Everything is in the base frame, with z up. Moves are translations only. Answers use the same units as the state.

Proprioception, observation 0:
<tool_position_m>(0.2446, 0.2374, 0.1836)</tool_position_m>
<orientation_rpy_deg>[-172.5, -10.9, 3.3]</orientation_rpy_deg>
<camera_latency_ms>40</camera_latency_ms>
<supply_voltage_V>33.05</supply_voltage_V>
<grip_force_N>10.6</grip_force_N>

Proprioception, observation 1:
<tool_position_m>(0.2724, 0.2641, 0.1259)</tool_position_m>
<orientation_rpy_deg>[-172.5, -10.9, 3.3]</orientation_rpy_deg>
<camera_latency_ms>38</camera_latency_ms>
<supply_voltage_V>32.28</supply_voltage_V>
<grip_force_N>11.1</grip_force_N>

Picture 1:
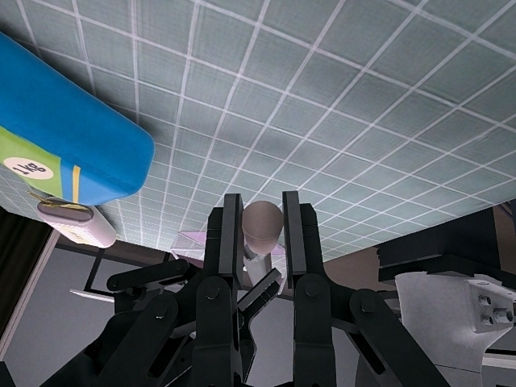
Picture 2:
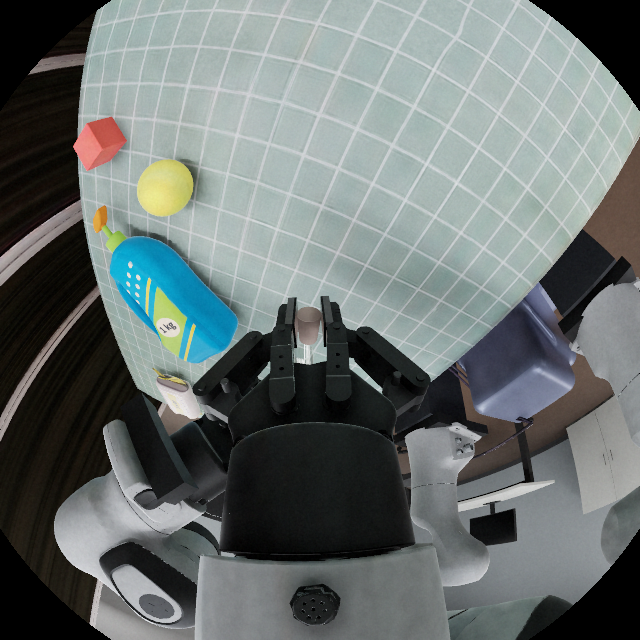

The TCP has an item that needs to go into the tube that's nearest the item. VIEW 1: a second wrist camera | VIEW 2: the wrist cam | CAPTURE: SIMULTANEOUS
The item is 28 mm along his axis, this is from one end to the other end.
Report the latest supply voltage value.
32.28 V

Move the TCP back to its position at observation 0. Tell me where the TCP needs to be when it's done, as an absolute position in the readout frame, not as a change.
(0.2446, 0.2374, 0.1836)

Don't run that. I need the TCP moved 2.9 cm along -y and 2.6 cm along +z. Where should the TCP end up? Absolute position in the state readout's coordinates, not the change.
(0.2724, 0.2351, 0.1519)
